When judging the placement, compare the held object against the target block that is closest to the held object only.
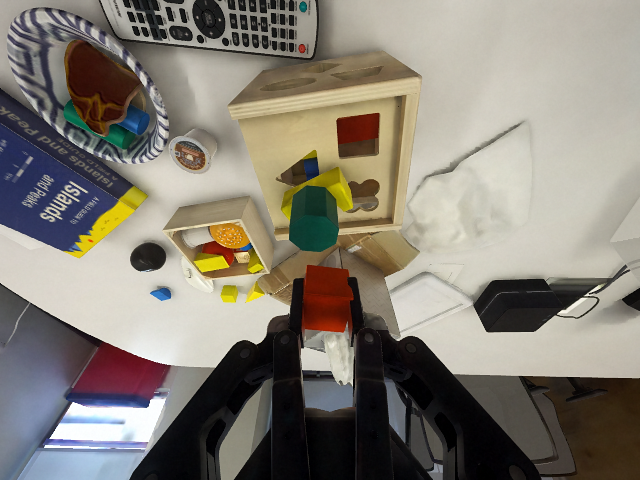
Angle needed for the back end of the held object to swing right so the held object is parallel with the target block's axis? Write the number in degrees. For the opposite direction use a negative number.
-1
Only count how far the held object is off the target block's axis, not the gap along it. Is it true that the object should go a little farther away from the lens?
No
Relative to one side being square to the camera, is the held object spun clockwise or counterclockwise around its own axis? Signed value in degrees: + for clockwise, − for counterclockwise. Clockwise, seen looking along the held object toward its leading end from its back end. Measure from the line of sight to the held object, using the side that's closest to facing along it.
+10
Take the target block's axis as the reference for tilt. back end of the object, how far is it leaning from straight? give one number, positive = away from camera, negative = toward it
-14°
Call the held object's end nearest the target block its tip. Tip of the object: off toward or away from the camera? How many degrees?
Away, 14°
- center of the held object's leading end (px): (324, 283)
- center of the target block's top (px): (313, 235)
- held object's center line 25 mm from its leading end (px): (325, 310)
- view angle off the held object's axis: 41°
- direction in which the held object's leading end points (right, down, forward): [-0.01, -0.50, 0.86]
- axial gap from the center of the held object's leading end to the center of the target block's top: 35.4 mm
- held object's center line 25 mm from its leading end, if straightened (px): (324, 316)
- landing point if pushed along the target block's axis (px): (324, 247)
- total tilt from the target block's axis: 14°
